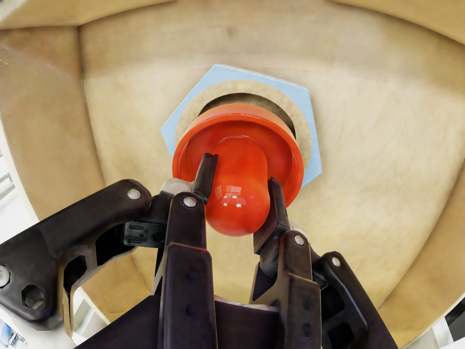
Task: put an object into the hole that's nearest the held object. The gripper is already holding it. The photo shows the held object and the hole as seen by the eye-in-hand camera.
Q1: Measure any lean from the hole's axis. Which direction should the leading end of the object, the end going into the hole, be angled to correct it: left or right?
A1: right

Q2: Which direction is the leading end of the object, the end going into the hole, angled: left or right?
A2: left

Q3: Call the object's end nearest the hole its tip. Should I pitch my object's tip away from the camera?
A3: Yes.

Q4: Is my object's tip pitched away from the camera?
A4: No.

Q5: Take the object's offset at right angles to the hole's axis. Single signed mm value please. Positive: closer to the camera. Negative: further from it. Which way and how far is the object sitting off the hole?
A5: -3.2
